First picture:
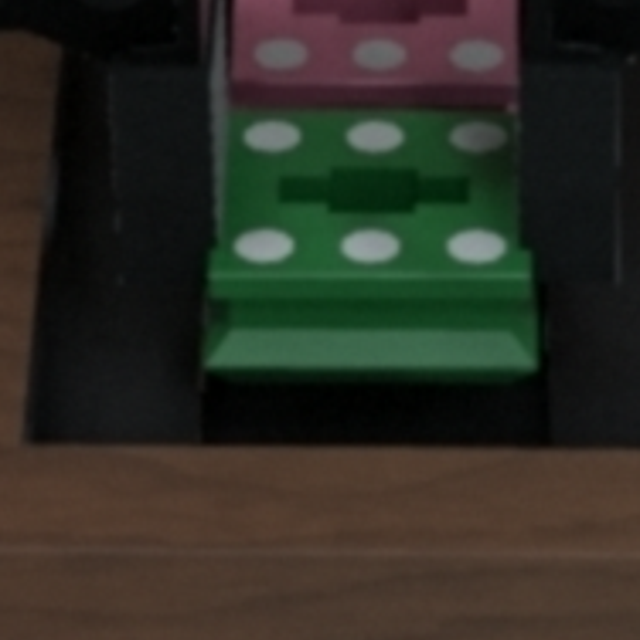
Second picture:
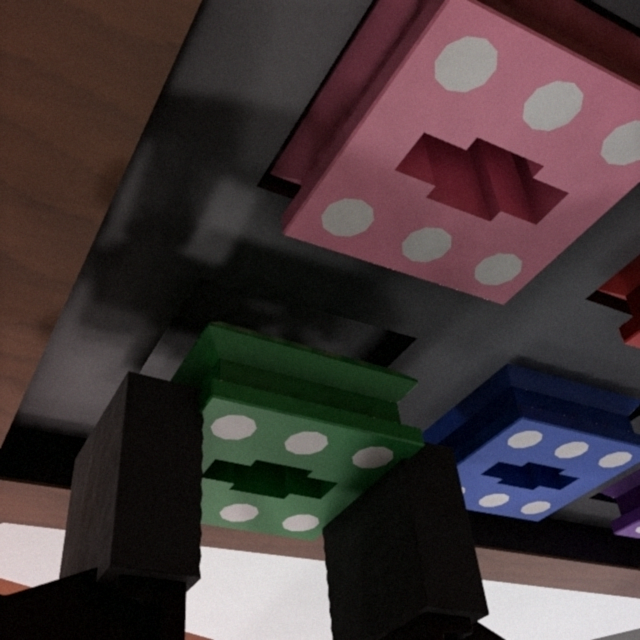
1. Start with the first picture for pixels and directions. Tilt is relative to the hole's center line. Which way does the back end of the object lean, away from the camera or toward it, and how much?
Away from the camera, 3 degrees.

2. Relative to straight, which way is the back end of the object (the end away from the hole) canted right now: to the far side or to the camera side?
Far side

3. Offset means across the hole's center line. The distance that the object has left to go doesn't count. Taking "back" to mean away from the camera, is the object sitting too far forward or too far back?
too far back

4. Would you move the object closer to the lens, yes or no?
Yes
